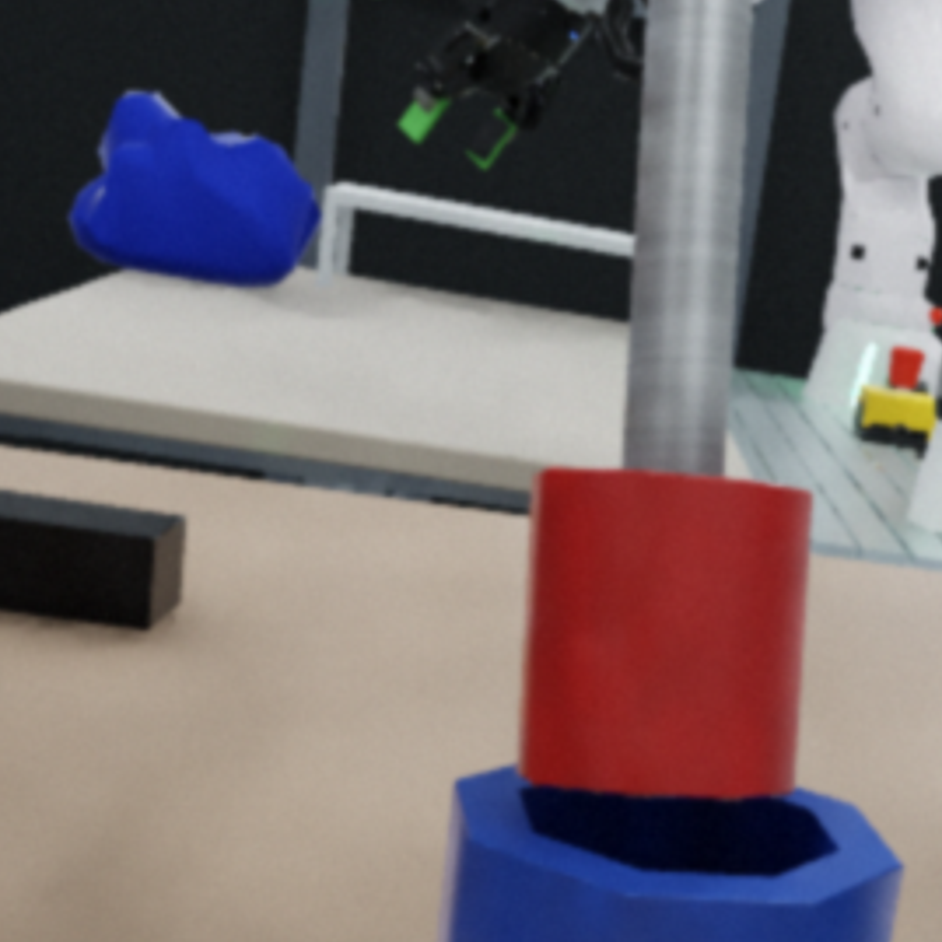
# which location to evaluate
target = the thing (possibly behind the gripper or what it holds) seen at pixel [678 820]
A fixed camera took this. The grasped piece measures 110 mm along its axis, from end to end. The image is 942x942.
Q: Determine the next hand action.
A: Swing the grasped piece's top 5° right and 12° closer to the camera, pivoting on its leading end. Move the grasped piece 2.0 mm right and 1.6 mm farther from the camera. Then guide it straight in.
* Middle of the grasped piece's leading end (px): (654, 785)
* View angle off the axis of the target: 72°
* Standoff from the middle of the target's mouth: 2.8 mm
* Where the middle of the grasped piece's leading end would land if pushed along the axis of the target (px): (649, 823)
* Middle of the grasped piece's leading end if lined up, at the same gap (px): (684, 782)
